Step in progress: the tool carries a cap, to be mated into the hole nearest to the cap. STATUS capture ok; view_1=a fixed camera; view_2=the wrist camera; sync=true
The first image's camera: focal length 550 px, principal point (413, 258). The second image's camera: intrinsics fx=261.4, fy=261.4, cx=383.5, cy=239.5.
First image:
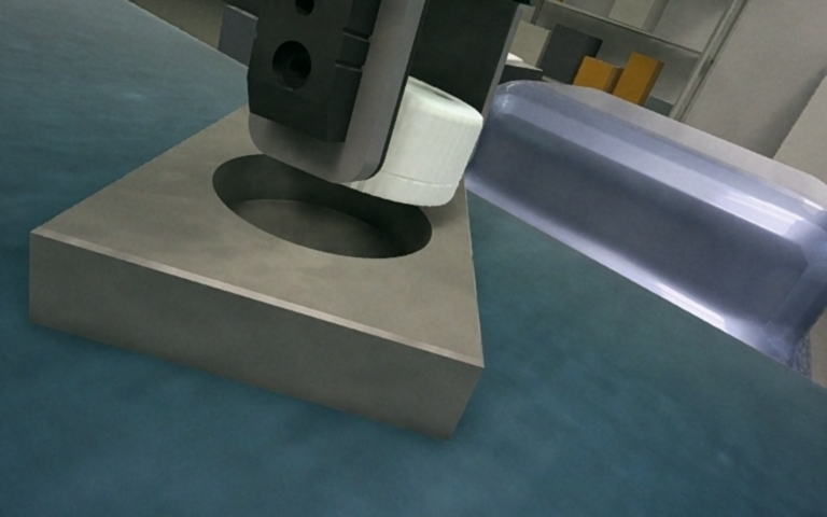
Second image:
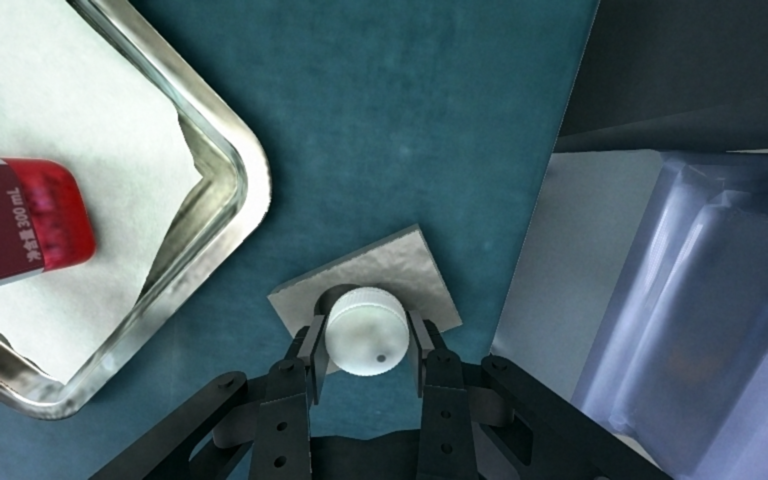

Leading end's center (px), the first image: (358, 160)
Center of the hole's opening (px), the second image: (350, 317)
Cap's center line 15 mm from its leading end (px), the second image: (367, 338)
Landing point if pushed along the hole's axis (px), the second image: (368, 315)
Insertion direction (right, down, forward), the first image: [-0.31, 0.85, 0.44]
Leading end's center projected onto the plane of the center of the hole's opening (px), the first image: (350, 186)
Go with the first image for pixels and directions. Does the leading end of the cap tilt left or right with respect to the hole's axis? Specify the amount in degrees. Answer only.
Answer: Left, 3.7°
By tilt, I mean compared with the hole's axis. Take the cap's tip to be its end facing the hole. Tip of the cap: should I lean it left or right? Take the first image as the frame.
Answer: Right.
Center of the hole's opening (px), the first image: (328, 199)
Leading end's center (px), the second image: (367, 320)
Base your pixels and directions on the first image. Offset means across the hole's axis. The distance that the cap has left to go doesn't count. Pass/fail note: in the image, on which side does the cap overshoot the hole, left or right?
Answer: Right
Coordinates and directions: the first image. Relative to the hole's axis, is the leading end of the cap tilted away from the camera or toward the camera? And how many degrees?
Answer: Toward, 4.4°
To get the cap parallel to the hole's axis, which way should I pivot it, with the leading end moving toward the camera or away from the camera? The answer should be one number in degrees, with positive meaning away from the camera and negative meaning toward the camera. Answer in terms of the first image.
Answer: 4.4
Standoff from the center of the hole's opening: 5.8 mm
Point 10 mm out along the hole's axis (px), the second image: (346, 328)
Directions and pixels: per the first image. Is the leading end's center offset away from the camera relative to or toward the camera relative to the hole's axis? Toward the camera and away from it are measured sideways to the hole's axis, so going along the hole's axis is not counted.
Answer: Away
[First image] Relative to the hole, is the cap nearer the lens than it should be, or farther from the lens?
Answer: Farther
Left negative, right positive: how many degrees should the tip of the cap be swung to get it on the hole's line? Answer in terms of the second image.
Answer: 5.8°
